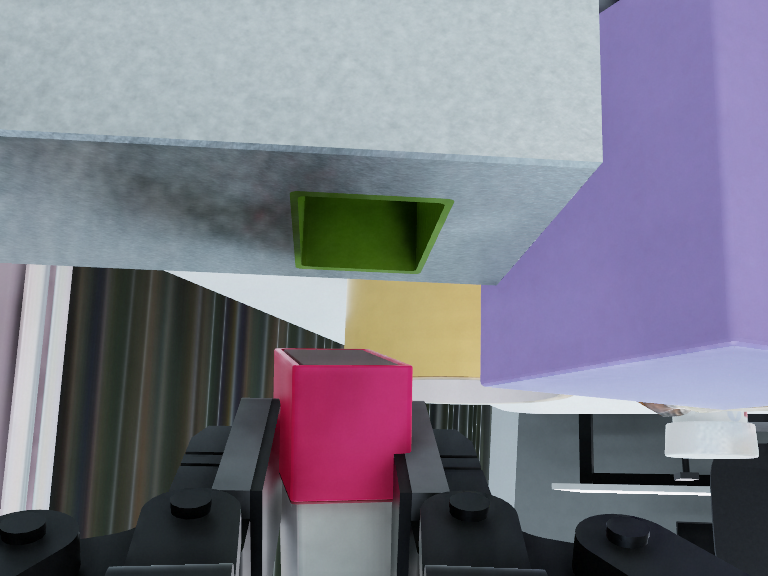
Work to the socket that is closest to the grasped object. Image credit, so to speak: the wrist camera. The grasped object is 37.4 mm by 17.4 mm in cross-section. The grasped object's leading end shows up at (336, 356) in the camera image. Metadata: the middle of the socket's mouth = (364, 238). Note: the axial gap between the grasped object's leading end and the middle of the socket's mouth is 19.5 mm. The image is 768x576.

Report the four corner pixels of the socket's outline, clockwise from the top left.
(297, 195), (445, 203), (415, 271), (301, 266)
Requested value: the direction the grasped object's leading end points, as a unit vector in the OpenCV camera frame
[0.02, -1.00, 0.00]
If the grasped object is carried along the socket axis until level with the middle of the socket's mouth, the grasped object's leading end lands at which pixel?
(341, 239)
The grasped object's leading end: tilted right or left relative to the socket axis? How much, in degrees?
1° left
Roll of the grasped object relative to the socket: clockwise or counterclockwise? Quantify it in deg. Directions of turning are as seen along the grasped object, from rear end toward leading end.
7° clockwise
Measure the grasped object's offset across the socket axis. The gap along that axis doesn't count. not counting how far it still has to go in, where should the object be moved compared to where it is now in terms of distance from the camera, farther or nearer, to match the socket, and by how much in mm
nearer, 1 mm
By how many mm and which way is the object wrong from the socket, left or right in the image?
4 mm left
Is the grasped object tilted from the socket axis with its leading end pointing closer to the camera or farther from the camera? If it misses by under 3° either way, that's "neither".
Closer
